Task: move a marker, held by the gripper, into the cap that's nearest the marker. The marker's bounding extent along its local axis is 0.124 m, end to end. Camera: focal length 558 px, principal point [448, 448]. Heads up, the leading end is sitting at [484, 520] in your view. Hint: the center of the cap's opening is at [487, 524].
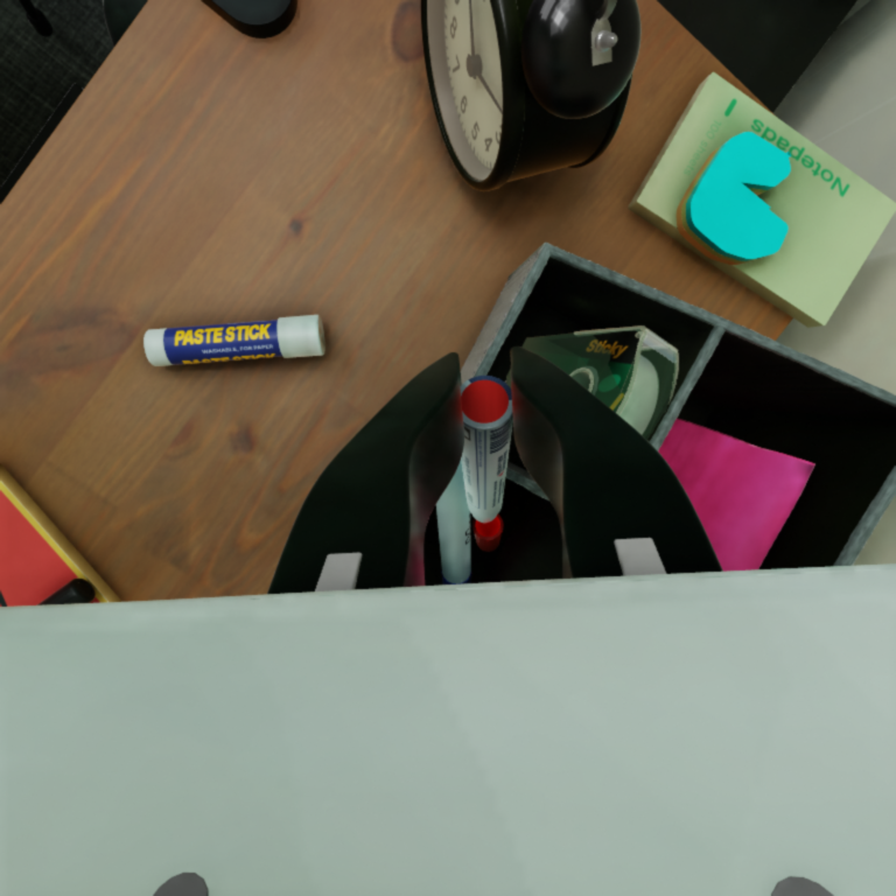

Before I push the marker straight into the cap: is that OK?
Yes. It's lined up and straight, so push it straight in.
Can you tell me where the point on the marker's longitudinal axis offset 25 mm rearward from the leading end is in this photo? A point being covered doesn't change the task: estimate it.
[484, 505]
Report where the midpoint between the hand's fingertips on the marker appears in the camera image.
[482, 380]
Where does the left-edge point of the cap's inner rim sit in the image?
[475, 525]
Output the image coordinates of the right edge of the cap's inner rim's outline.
[500, 524]
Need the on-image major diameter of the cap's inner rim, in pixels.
25
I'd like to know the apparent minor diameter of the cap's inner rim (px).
24
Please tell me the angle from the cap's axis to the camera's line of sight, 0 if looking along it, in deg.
14
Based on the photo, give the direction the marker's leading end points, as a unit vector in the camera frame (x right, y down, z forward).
[0.06, 0.38, 0.92]
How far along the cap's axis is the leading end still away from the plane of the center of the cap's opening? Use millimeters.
Can't tell exactly from nearly end-on: roughly 0 to 20 mm. A look from the side would help.
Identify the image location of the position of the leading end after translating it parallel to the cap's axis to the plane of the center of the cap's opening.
[484, 524]
